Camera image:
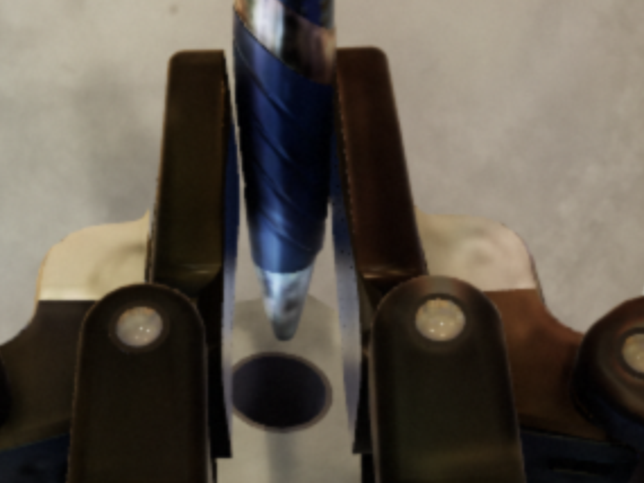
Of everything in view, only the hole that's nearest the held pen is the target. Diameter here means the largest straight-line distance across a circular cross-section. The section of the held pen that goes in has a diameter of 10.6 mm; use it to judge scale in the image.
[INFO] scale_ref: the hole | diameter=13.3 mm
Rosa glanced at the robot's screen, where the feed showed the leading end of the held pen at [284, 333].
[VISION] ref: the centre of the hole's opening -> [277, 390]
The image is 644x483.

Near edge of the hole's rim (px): [270, 427]
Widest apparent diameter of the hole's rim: 99 px
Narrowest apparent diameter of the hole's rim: 71 px
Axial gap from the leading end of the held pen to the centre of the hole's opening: 4.2 mm
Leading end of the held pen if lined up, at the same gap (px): [281, 370]
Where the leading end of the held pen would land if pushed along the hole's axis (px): [280, 354]
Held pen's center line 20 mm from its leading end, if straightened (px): [302, 222]
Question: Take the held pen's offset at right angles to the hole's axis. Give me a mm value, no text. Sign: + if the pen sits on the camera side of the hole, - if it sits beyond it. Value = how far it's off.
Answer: -7.0
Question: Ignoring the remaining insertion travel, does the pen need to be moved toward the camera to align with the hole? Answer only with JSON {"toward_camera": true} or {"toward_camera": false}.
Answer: {"toward_camera": true}
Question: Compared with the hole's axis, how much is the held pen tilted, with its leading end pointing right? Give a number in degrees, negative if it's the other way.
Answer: 6
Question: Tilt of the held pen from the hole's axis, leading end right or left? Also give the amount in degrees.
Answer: 6 degrees right
